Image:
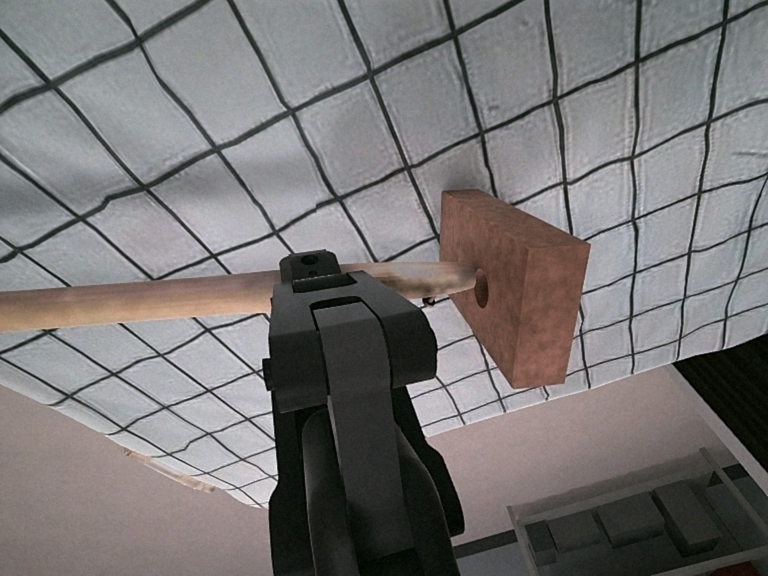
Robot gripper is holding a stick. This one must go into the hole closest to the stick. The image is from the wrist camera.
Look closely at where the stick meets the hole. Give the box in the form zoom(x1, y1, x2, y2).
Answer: zoom(360, 160, 530, 330)
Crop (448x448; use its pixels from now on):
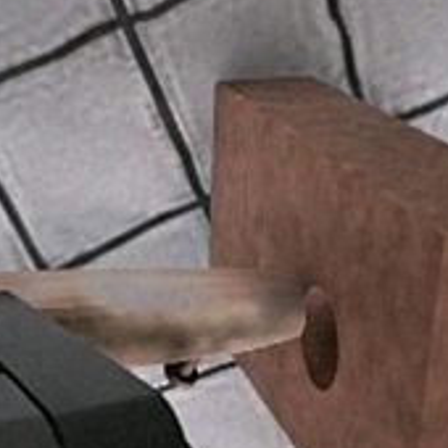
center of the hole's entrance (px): (318, 338)
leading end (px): (295, 305)
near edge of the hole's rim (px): (338, 338)
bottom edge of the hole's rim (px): (322, 391)
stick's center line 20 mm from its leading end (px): (176, 314)
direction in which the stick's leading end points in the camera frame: [0.99, -0.08, 0.11]
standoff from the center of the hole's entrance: 1.7 mm
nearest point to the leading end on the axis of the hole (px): (308, 339)
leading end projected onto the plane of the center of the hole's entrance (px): (305, 304)
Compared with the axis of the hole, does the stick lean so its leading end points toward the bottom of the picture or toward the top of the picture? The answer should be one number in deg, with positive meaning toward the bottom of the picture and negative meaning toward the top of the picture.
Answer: 0
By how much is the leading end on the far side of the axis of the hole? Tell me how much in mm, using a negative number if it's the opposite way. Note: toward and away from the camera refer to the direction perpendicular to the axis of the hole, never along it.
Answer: 4.6
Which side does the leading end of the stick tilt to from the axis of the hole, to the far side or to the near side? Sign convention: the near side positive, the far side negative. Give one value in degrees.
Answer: 0
